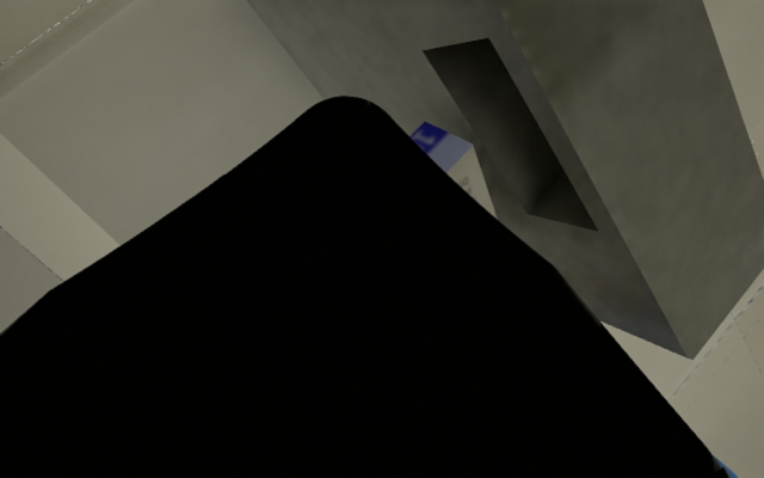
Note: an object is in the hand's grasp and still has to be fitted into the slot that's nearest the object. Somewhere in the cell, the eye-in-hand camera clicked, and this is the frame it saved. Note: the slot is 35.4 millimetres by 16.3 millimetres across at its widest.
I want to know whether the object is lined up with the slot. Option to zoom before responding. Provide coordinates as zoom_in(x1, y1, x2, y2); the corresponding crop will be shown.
zoom_in(350, 0, 700, 350)
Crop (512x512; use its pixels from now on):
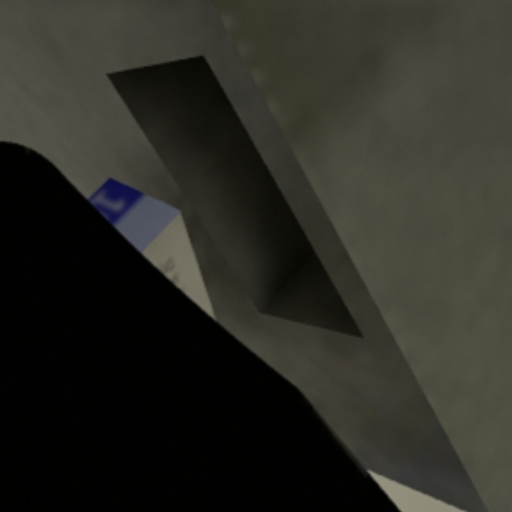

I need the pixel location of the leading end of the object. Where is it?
(176,278)

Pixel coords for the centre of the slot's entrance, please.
(236,207)

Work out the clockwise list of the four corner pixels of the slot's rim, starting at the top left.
(105,73), (203,55), (364,338), (259,312)

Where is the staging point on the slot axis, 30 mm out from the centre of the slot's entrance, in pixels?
(40,413)

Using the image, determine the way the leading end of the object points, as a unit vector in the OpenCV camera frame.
[0.69, -0.70, 0.18]

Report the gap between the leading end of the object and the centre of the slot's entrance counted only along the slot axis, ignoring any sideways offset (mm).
4.2

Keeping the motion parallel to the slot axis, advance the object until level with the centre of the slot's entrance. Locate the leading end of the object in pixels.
(198,254)

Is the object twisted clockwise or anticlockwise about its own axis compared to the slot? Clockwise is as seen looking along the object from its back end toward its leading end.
clockwise

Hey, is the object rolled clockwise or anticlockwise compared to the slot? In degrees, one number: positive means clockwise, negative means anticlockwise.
23.1

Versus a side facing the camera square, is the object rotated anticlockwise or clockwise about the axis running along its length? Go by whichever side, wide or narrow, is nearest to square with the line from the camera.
anticlockwise

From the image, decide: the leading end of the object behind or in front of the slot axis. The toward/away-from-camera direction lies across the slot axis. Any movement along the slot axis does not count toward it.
behind

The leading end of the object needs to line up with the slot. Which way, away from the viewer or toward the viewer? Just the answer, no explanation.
toward
